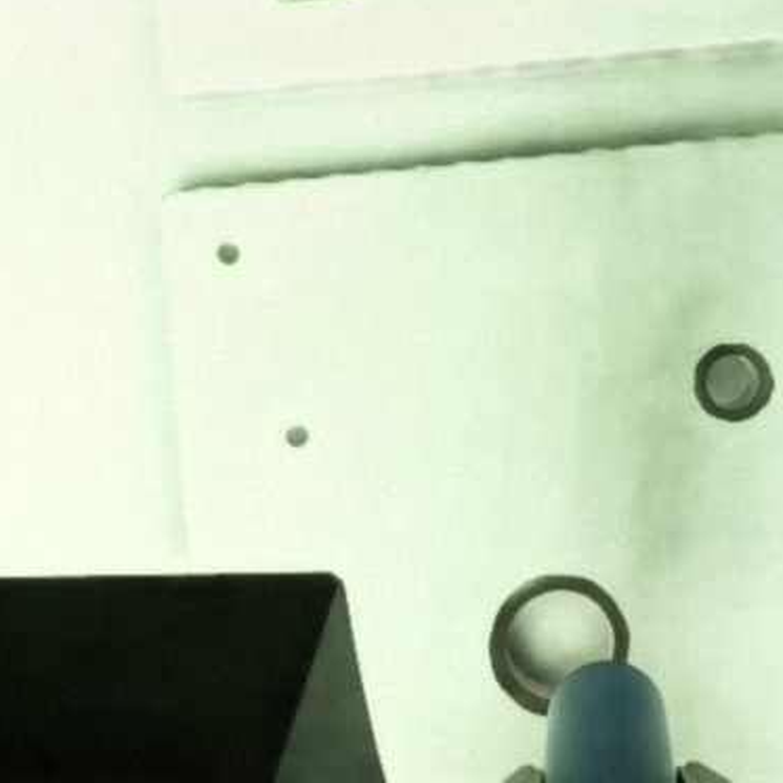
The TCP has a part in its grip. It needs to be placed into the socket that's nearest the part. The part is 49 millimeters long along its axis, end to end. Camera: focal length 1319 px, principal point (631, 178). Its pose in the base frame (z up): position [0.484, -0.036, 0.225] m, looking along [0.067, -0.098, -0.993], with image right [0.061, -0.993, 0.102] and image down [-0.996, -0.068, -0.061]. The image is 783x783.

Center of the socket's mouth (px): (560, 646)
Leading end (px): (606, 719)
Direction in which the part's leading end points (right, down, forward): [-0.03, 0.04, 1.00]
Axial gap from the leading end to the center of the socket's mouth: 29 mm
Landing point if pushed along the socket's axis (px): (591, 655)
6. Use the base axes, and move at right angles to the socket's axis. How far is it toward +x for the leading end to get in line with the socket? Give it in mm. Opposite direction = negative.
+1
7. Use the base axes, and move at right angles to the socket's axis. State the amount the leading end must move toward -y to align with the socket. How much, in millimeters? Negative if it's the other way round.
-5
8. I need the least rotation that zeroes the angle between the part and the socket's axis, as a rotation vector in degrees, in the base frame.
[4, 1, 0]
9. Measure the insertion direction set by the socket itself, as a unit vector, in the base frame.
[0.00, 0.00, -1.00]
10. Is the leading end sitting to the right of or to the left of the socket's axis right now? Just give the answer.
Right
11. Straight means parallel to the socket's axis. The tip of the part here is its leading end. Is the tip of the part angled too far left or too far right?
Too far right
